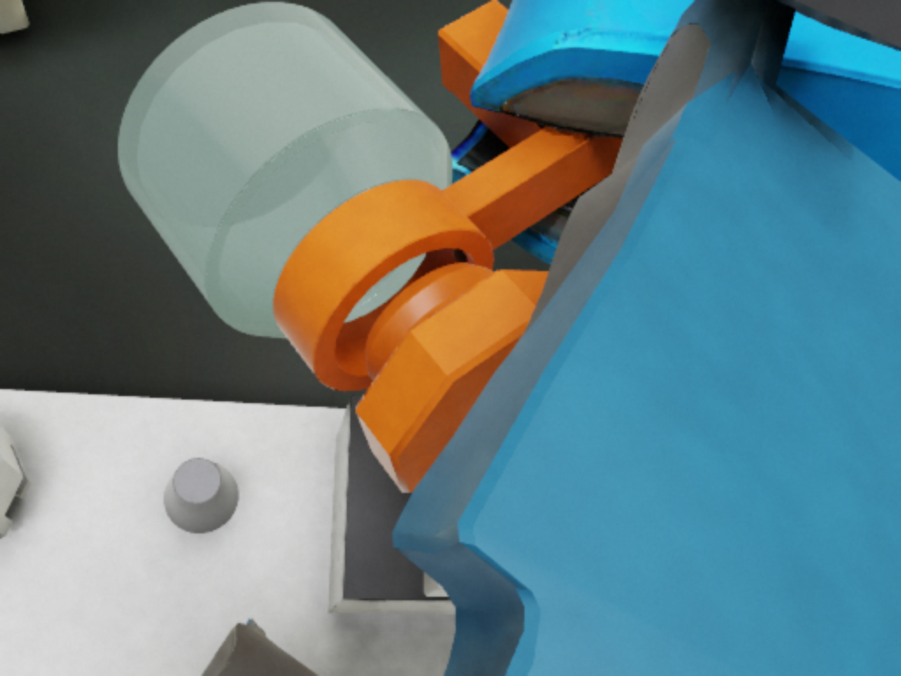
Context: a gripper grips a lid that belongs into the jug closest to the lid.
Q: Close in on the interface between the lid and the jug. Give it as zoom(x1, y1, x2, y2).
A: zoom(200, 110, 540, 450)
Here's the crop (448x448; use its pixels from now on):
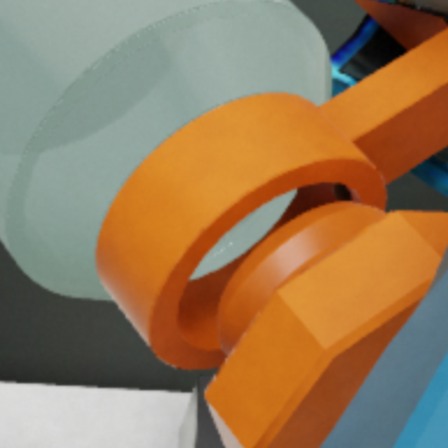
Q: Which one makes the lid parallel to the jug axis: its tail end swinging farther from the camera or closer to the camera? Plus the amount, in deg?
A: 0 degrees
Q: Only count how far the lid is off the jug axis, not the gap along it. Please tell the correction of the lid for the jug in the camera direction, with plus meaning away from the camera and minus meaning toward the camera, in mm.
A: -5 mm
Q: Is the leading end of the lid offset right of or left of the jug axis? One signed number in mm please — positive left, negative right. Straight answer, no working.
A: -2
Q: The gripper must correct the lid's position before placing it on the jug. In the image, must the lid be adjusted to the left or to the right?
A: To the left
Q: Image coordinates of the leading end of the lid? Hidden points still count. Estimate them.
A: (297, 274)
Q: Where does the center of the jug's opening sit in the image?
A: (273, 269)
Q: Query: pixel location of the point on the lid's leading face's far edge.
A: (325, 307)
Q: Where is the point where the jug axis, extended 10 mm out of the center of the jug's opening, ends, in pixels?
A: (316, 319)
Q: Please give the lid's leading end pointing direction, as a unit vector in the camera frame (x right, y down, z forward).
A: [-0.59, -0.69, 0.43]
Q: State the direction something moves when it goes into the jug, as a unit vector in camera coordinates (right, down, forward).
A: [-0.59, -0.68, 0.43]
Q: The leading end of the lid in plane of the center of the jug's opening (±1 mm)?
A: yes
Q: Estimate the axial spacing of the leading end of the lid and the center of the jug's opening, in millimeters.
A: 1
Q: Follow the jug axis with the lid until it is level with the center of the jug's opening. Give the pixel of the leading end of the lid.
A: (295, 271)
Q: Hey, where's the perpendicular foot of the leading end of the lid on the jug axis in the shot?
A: (276, 272)
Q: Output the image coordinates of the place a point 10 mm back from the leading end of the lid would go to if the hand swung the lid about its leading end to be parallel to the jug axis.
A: (339, 322)
